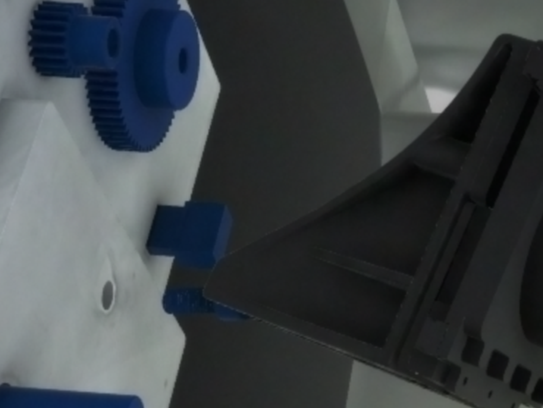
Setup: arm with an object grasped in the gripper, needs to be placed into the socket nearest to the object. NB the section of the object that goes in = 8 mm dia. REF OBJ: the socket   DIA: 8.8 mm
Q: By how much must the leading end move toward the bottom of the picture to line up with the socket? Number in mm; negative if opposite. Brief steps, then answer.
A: Leading end at (169, 300), socket at (108, 295)
Gap along the axis ≈ 18.9 mm
Pushed straight in, it lands at (110, 296)
Its miss has a component of 1.0 px toward the bottom of the picture
Scale that way ≈ 3.25 px/mm
Offset = 1.0 / 3.25 = 0.3 mm
Answer: -0.3

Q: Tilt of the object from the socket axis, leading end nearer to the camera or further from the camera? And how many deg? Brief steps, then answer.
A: If it were straight, the object would be seen about 71° from end-on
It's seen about 53° from end-on
Its rear end leans 71 - 53 = 18° nearer to the camera, so its leading end points further from the camera
Answer: 18° further

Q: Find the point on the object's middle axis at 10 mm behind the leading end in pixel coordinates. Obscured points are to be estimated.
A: (197, 300)

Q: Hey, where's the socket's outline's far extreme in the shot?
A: (113, 295)

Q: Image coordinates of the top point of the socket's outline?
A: (109, 280)

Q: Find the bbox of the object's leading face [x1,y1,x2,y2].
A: [161, 288, 178, 313]

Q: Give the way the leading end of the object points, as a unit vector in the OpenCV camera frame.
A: [-0.94, 0.05, 0.35]

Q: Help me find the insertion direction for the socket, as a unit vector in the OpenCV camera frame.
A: [-1.00, -0.07, 0.05]

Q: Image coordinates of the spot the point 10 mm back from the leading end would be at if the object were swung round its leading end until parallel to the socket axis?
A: (201, 303)

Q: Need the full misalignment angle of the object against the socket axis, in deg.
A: 19
